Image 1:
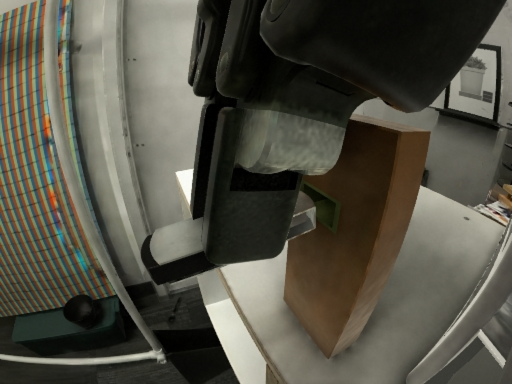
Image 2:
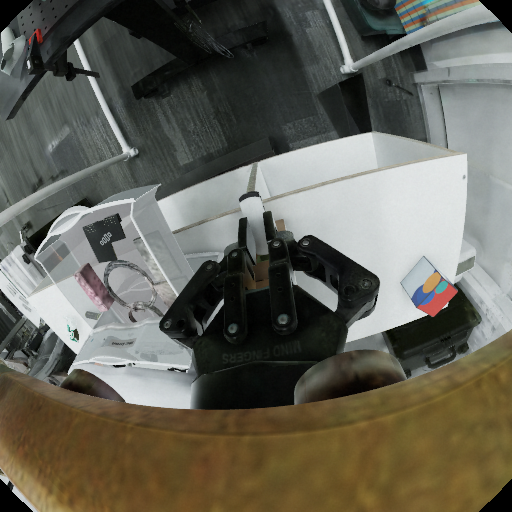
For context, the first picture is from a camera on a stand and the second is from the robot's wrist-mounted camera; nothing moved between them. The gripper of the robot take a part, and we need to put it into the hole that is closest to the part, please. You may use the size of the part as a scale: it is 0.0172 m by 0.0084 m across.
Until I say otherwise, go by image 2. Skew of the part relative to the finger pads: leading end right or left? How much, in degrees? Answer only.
0.4° right
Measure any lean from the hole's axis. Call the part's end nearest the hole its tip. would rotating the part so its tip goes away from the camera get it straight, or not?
yes
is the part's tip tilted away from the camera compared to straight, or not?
no
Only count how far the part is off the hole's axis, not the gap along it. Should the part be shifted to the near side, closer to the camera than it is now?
No
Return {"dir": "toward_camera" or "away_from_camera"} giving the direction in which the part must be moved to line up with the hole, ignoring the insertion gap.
{"dir": "away_from_camera"}
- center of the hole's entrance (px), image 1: [317, 204]
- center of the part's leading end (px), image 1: [308, 202]
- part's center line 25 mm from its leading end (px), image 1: [241, 228]
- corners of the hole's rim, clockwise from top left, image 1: [303, 183], [336, 203], [332, 228], [302, 205]
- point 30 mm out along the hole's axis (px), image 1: [237, 225]
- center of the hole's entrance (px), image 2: [269, 256]
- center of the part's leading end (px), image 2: [268, 253]
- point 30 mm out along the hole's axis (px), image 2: [259, 227]
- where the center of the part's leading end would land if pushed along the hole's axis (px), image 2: [269, 257]
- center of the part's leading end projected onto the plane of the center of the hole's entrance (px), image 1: [318, 200]
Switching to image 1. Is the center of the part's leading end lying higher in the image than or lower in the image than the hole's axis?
higher
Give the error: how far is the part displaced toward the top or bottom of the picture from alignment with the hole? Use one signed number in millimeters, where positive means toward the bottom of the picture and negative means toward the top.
-1 mm
